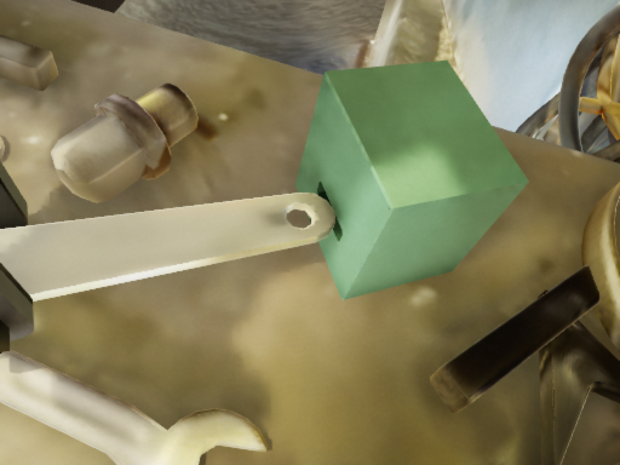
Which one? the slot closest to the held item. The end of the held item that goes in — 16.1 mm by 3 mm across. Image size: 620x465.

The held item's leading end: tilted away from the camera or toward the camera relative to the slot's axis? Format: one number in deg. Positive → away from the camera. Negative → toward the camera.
-1
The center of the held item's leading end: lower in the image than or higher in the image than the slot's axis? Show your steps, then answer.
Leading end at [333, 212], slot at [329, 211]
Gap along the axis ≈ 1.1 mm
Pushed straight in, it lands at [337, 212]
Its miss has a component of 2.6 px down in the image
Scale that way ≈ 3.62 px/mm
Offset = 2.6 / 3.62 = 0.7 mm
Answer: lower
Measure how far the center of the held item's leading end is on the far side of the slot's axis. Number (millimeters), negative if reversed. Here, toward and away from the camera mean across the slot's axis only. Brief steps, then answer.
Leading end at [333, 212], slot at [329, 211]
Gap along the axis ≈ 1.1 mm
Pushed straight in, it lands at [337, 212]
Its miss has a component of 7.6 px toward the camera
Scale that way ≈ 1.35 px/mm
Offset = 7.6 / 1.35 = 5.6 mm
Answer: -5.6
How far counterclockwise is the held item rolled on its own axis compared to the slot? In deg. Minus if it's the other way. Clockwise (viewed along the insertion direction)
-1
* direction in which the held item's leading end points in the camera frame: [0.94, -0.16, 0.31]
